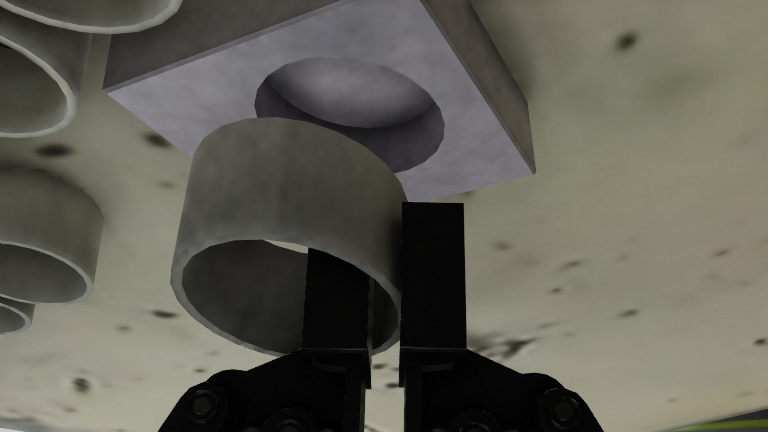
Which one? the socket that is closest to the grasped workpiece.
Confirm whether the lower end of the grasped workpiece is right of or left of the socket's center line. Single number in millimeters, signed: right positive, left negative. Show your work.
Leading end at [303, 195], socket at [352, 122]
Gap along the axis ≈ 21.1 mm
Pushed straight in, it lands at [307, 76]
Its miss has a component of 45.5 px left
Scale that way ≈ 6.28 px/mm
Offset = 45.5 / 6.28 = 7.2 mm
Final answer: -7.2
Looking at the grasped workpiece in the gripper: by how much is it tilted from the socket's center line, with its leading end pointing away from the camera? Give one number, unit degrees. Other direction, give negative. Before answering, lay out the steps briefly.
Leading end at [303, 195]
10 mm back along its center line: [298, 254]
If it were straight, that would be at [301, 259]
The difference has a component of 4.0 px towards the camera
At about 3.27 px/mm, that's 4.0 / 3.27 = 1.2 mm
Its tail end leans asin(1.2 / 10) = 7° that way, so its leading end points away from the camera
Final answer: 7
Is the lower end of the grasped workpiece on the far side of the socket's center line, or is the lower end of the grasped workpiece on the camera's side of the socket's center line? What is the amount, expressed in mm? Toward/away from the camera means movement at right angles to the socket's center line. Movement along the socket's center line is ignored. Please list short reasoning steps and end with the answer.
Leading end at [303, 195], socket at [352, 122]
Gap along the axis ≈ 21.1 mm
Pushed straight in, it lands at [307, 76]
Its miss has a component of 45.0 px towards the camera
Scale that way ≈ 3.78 px/mm
Offset = 45.0 / 3.78 = 11.9 mm
Final answer: Camera's side, 11.9 mm
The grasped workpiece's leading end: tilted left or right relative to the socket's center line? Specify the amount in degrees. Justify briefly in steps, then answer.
Leading end at [303, 195]
10 mm back along its center line: [298, 254]
If it were straight, that would be at [301, 259]
The difference has a component of 3.2 px left
At about 7.47 px/mm, that's 3.2 / 7.47 = 0.4 mm
Its tail end leans asin(0.4 / 10) = 2° that way, so its leading end points right
Final answer: Right, 2 deg
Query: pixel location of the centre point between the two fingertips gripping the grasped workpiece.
[389, 210]
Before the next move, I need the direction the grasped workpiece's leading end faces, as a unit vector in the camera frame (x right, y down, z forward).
[0.01, -0.81, 0.59]
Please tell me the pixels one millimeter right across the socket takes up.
6.0
